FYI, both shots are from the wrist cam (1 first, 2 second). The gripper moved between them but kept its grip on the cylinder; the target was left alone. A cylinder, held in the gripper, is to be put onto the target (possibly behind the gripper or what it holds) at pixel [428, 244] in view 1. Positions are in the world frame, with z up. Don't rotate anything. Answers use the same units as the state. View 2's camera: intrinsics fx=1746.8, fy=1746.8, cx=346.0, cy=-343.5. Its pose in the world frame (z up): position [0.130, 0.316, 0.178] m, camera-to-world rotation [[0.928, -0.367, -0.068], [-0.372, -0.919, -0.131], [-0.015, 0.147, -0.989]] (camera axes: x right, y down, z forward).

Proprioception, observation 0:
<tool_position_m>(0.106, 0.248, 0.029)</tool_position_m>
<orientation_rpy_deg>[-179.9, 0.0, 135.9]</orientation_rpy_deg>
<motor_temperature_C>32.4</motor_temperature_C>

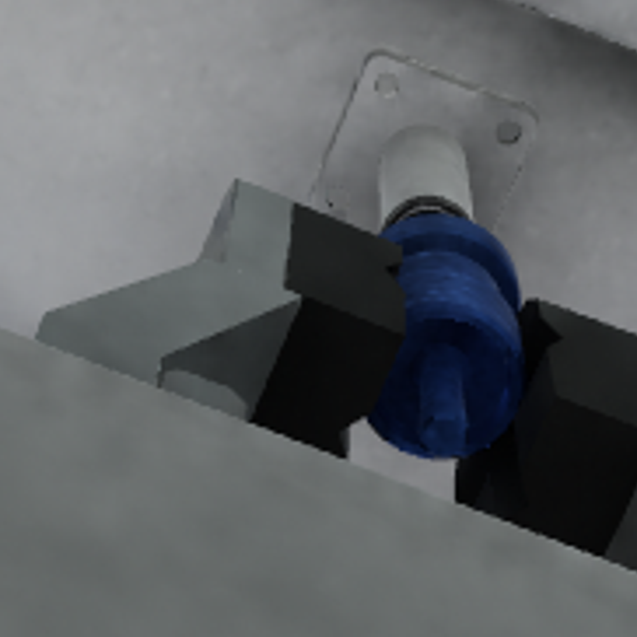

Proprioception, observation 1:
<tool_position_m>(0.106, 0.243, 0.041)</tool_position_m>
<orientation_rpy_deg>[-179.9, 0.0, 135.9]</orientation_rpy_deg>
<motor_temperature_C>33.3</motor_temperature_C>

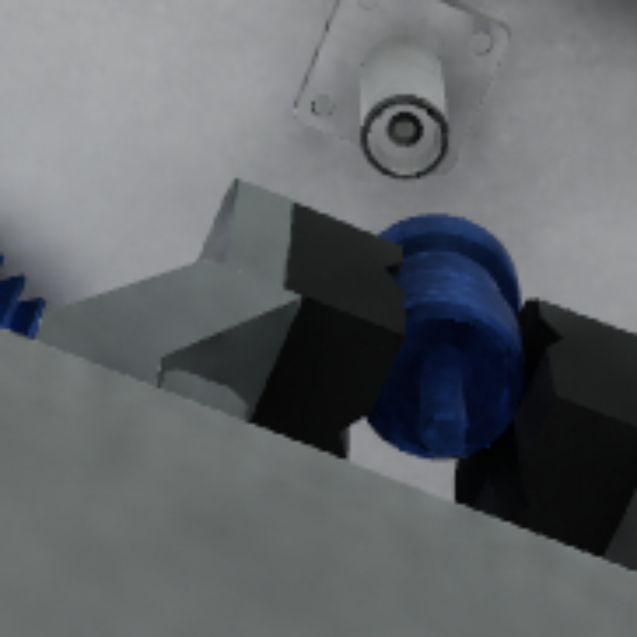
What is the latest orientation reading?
[-179.9, 0.0, 135.9]
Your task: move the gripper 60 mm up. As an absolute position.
(0.106, 0.243, 0.101)
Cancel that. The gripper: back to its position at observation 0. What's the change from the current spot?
(0.000, 0.005, -0.012)
